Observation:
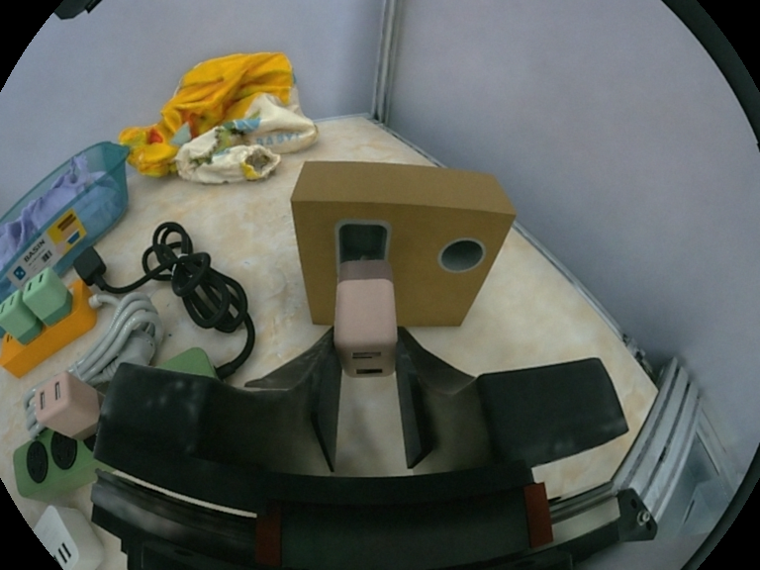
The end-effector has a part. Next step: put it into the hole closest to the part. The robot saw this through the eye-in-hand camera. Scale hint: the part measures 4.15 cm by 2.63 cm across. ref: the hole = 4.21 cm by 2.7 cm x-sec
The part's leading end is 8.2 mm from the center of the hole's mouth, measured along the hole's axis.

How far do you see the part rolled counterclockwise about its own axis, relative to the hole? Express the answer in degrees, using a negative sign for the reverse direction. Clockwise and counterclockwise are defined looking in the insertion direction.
6

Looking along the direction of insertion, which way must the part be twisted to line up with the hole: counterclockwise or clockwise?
clockwise

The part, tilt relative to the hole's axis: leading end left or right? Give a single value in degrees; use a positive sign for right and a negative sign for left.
0

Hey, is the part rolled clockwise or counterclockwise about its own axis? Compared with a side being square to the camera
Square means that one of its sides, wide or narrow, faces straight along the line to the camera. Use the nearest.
Counterclockwise

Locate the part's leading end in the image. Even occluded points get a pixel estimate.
(366, 263)

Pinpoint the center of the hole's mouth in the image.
(362, 252)

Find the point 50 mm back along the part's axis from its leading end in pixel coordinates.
(367, 340)

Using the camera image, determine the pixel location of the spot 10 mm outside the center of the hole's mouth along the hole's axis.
(362, 264)

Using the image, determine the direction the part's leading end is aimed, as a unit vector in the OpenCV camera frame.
[-0.04, -0.78, 0.63]

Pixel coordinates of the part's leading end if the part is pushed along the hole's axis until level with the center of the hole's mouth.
(366, 253)
